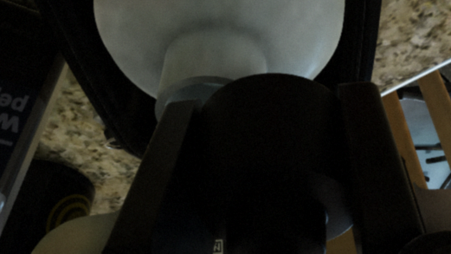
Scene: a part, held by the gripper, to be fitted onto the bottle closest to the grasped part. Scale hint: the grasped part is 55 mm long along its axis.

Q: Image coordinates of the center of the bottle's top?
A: (210, 116)
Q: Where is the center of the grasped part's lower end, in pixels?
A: (272, 123)
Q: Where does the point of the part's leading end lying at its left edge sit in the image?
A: (199, 121)
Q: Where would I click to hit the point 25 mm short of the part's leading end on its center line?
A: (275, 248)
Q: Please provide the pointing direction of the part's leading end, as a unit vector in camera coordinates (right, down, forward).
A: [0.03, -0.73, 0.69]
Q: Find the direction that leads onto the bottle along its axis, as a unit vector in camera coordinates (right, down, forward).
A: [0.02, -0.74, 0.67]
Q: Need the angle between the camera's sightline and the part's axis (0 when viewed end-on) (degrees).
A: 50°
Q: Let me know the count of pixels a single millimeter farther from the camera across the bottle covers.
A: 3.0
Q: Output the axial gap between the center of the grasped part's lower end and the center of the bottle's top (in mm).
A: 7.3 mm
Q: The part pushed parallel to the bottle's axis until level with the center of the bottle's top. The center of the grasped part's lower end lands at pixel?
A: (271, 95)
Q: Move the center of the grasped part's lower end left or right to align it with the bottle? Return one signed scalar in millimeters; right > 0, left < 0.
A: -12.4
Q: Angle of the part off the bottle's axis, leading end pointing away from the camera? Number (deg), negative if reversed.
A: 1
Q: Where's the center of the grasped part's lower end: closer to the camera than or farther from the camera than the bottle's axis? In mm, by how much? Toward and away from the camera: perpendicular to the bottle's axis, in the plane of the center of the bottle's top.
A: Closer, 7.1 mm
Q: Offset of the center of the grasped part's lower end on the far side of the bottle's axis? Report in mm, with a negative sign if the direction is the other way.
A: -7.1
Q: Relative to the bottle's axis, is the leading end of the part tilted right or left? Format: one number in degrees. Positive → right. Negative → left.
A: 0
